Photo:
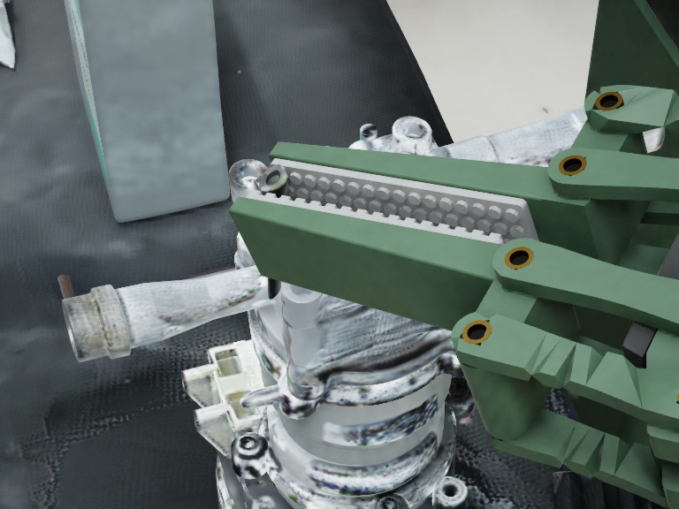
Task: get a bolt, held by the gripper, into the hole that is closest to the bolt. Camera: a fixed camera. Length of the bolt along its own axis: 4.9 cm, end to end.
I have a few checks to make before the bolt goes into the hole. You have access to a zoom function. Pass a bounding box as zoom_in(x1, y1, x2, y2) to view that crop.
zoom_in(210, 240, 340, 370)
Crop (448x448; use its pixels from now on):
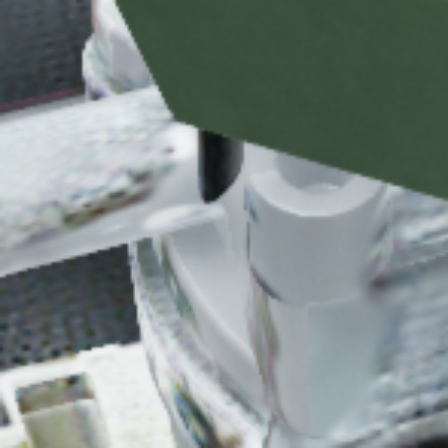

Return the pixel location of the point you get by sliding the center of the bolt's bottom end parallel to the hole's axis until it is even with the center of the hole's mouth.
(226, 250)

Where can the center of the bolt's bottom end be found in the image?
(221, 178)

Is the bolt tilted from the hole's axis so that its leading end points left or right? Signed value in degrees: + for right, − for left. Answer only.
-2

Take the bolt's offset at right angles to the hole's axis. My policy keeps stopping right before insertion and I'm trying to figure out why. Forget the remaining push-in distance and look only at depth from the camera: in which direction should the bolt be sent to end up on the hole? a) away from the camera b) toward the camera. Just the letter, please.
a

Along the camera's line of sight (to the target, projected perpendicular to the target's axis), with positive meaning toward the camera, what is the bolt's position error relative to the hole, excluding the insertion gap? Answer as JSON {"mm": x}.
{"mm": 8.8}

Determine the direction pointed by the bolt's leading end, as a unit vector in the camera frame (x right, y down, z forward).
[-0.03, 0.56, 0.82]

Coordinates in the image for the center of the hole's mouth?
(318, 158)

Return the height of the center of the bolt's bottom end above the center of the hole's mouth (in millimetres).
8.6 mm

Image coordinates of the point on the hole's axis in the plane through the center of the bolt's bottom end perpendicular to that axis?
(315, 85)
